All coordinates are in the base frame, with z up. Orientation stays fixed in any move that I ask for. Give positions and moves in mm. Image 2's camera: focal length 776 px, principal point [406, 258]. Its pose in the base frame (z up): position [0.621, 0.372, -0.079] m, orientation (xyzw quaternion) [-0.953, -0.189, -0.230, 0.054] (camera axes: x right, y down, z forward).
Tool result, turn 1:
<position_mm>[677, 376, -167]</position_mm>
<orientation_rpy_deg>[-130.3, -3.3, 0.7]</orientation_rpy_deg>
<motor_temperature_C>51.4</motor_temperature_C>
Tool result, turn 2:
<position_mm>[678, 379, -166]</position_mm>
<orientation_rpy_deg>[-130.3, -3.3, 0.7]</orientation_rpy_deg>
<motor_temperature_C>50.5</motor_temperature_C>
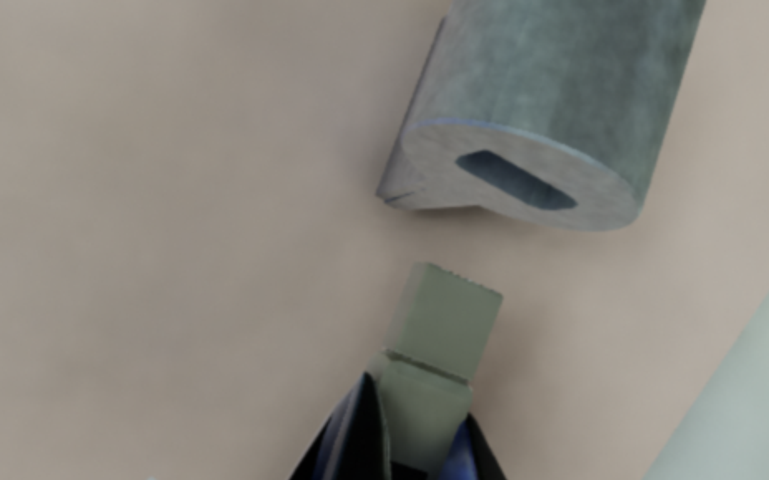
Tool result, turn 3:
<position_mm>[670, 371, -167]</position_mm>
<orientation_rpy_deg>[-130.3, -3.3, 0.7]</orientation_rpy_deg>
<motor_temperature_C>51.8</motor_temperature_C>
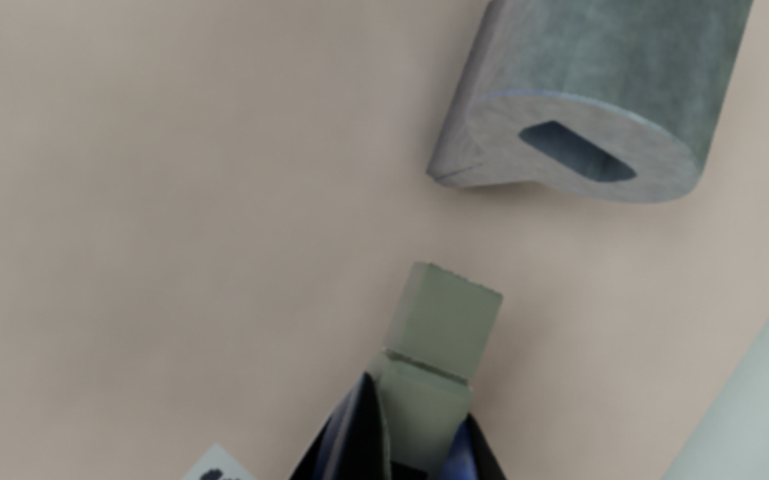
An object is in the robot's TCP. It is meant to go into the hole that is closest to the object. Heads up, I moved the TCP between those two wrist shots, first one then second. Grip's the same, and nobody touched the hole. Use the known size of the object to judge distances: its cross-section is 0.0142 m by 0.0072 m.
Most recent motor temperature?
51.8 C
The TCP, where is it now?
[670, 371, -167]
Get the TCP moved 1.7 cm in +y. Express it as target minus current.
[0, 17, 0]
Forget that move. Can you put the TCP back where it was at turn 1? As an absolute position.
[677, 376, -167]
